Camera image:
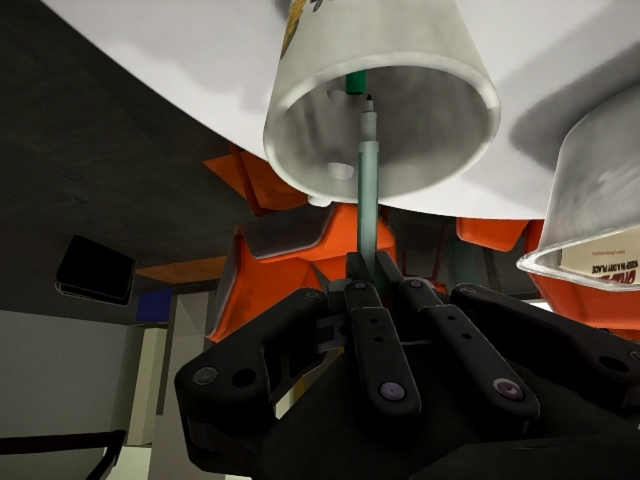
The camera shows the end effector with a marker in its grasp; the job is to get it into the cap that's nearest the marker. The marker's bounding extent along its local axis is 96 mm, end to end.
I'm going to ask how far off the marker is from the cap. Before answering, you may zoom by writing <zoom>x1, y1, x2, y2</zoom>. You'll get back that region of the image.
<zoom>300, 40, 420, 160</zoom>
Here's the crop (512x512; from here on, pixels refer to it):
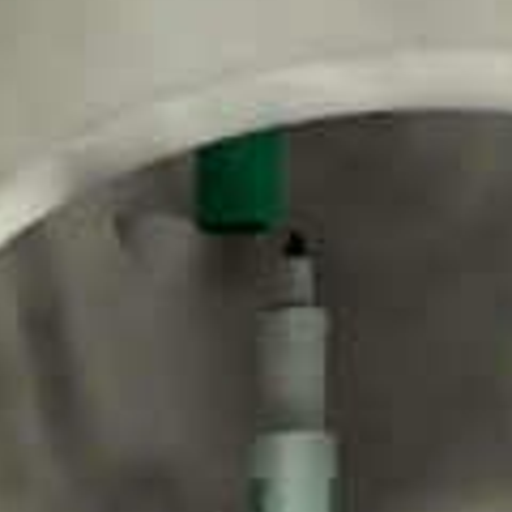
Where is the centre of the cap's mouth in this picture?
(236, 227)
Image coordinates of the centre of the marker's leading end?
(295, 231)
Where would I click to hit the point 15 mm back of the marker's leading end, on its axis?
(293, 375)
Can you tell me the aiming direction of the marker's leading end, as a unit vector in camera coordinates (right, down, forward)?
[-0.01, -0.98, -0.20]
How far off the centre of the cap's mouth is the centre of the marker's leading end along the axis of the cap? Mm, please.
2.6 mm
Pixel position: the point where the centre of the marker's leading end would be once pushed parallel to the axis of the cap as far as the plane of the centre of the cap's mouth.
(296, 206)
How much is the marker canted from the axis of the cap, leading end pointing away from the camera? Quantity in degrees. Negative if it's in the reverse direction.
0
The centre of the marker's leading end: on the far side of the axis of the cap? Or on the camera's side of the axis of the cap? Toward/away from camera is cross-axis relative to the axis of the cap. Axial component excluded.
Camera's side
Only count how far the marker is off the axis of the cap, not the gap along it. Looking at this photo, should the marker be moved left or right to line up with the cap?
It should be moved left.
